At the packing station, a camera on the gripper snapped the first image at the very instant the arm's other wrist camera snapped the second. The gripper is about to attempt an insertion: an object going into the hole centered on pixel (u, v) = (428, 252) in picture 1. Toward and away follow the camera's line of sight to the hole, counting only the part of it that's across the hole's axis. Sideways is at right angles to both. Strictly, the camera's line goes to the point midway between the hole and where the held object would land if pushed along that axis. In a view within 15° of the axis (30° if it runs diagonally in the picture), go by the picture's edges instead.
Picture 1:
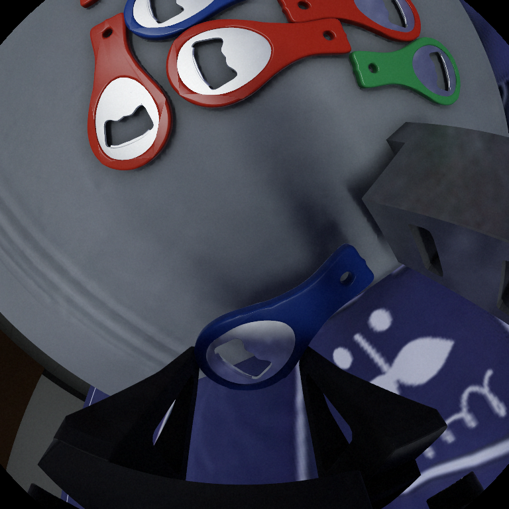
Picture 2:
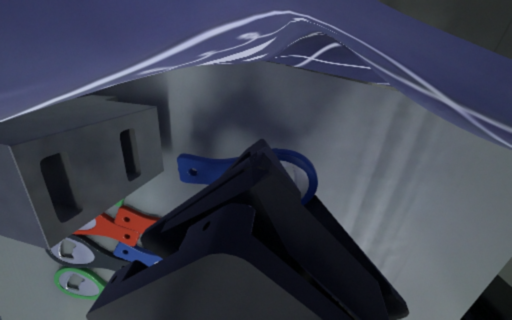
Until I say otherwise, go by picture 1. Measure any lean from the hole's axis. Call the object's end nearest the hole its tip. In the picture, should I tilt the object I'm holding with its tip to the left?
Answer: Yes

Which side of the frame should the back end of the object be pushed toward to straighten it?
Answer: Right

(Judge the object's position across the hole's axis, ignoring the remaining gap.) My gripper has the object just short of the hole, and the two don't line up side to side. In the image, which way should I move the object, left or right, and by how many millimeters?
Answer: Right, 21.6 mm

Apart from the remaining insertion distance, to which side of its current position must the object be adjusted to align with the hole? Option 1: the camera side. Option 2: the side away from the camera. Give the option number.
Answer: 1

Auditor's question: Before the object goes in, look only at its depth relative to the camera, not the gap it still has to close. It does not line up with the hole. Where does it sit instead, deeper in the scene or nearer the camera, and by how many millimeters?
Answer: Deeper in the scene, 1.2 mm

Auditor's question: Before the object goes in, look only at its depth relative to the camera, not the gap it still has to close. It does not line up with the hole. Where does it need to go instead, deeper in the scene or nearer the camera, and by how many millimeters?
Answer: Nearer the camera, 1.2 mm

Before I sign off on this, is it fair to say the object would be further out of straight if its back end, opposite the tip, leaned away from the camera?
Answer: Yes
